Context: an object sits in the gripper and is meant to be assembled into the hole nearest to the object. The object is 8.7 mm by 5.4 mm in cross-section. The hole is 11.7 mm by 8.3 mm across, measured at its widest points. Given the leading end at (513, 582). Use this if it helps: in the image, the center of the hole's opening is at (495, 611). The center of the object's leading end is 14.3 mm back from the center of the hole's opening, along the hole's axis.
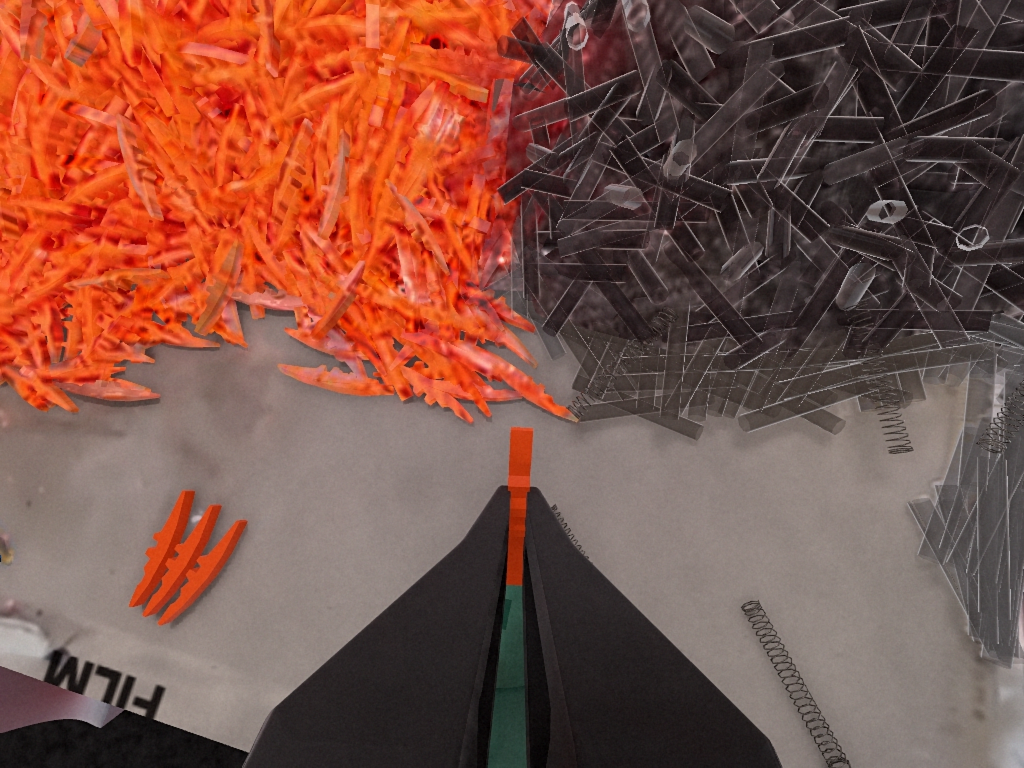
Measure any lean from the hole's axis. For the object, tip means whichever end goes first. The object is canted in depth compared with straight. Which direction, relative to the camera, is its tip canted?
Away from the camera
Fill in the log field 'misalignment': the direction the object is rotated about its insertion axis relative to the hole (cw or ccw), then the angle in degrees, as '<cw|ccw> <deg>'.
ccw 8
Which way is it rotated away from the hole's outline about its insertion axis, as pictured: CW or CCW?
CCW
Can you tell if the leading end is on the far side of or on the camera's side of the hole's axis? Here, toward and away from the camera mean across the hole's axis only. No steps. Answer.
camera's side
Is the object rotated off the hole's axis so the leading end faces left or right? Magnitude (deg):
right, 5°
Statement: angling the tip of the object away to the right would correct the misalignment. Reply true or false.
false
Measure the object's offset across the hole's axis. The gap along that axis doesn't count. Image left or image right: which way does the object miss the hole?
Image right
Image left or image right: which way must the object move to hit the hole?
Image left
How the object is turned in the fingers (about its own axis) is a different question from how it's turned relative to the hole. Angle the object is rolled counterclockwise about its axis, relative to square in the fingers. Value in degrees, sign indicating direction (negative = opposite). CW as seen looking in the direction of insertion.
1
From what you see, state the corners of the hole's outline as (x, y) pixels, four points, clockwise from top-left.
(485, 594), (511, 600), (505, 630), (477, 623)
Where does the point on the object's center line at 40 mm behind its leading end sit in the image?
(520, 459)
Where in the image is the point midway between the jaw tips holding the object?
(517, 504)
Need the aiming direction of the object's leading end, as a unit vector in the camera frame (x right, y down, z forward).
[-0.04, 0.93, 0.37]
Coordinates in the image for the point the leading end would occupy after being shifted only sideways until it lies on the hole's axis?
(501, 570)
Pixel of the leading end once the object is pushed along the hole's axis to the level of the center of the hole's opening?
(506, 623)
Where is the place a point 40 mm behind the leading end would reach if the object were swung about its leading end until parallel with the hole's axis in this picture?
(534, 451)
